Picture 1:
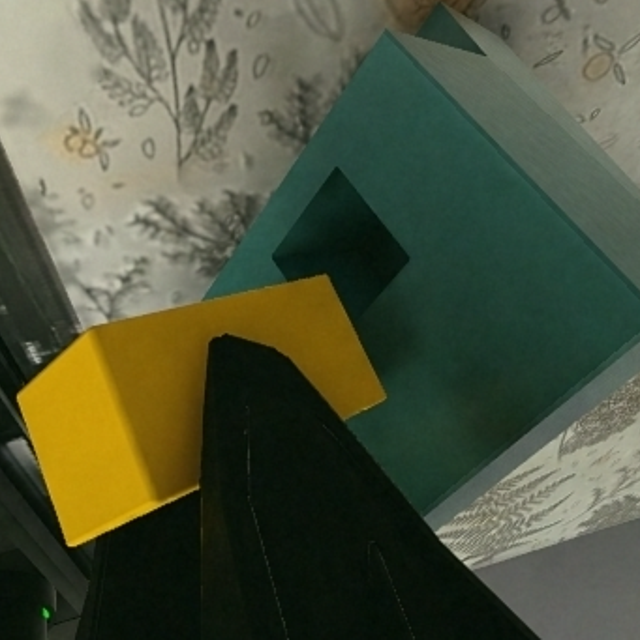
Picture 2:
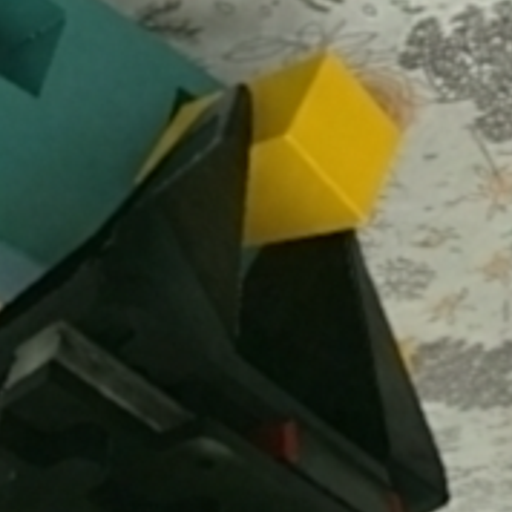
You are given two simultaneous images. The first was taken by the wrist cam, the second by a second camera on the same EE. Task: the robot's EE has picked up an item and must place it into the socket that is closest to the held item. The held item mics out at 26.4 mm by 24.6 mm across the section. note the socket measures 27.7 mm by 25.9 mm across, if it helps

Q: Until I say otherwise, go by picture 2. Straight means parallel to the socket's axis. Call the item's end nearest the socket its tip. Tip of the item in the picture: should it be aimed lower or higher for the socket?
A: lower
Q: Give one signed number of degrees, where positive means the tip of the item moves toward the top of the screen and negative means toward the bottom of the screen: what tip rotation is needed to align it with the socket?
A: -2
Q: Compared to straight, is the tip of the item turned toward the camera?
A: No
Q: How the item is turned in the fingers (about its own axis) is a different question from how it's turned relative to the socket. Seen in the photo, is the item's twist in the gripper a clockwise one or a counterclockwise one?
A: It's a clockwise twist.
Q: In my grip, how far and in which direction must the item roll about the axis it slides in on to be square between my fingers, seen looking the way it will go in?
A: 3° counterclockwise
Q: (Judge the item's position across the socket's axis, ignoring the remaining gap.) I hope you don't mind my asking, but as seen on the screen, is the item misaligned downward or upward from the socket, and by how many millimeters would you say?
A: Downward, 6 mm
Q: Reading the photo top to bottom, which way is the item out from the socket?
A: Toward the bottom
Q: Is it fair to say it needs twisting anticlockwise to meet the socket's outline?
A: Yes
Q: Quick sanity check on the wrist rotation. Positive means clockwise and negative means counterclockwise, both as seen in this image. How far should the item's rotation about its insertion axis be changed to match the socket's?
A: -15°
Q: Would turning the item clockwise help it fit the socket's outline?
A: No.
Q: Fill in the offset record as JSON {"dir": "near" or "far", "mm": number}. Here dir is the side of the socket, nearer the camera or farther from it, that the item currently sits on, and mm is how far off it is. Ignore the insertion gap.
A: {"dir": "near", "mm": 19}
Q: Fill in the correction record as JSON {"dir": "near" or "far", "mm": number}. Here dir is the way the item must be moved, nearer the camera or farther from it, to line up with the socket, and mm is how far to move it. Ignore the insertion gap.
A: {"dir": "far", "mm": 19}
